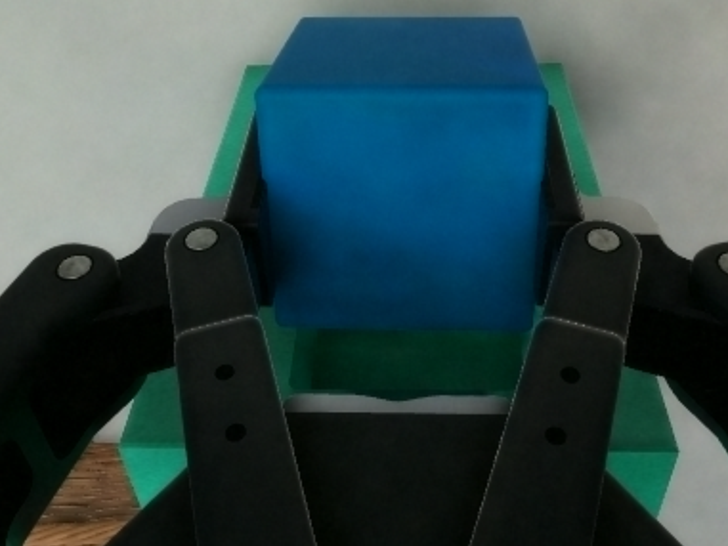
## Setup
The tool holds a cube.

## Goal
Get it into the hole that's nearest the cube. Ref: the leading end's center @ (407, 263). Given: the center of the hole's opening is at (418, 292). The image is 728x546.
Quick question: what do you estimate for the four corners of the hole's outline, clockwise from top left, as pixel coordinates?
(314, 216), (521, 216), (551, 390), (287, 389)
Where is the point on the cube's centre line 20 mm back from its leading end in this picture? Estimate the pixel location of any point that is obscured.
(406, 182)
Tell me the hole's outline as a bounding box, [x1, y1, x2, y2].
[287, 216, 551, 390]
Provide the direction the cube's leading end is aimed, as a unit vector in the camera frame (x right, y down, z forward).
[0.02, 0.91, 0.40]
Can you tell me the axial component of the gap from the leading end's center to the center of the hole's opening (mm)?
9.3
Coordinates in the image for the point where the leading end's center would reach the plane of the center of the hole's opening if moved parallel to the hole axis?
(407, 292)
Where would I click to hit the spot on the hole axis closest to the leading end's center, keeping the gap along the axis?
(418, 263)
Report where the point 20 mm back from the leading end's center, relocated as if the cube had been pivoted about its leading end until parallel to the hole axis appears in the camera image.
(406, 193)
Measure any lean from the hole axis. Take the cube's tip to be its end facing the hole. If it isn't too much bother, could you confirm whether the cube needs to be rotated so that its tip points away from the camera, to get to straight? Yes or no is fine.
Yes
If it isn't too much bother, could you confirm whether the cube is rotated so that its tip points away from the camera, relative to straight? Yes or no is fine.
No
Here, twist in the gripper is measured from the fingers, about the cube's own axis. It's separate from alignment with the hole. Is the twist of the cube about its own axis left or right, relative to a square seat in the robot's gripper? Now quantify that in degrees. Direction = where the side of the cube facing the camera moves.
1 degree left
